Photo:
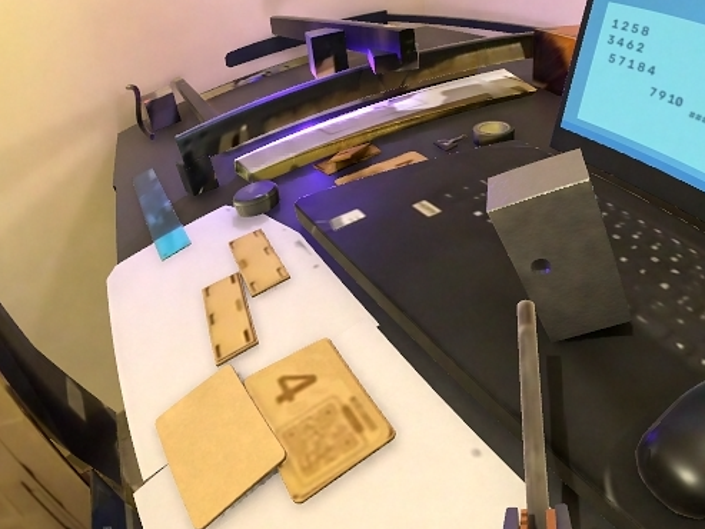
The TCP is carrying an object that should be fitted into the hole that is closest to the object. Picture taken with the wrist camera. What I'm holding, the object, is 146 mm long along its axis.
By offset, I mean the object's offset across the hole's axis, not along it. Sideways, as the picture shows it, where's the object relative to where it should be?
Too far left

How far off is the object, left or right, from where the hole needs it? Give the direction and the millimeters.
9 mm left

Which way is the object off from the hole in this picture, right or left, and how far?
Left, 9 mm

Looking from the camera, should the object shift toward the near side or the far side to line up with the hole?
Far side

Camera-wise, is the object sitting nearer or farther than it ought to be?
nearer

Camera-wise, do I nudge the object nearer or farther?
farther

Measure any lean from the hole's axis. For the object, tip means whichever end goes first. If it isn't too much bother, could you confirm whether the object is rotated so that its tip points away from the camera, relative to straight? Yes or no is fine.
No

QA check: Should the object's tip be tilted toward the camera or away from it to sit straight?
The tip should be tilted 6.3° away from the camera.
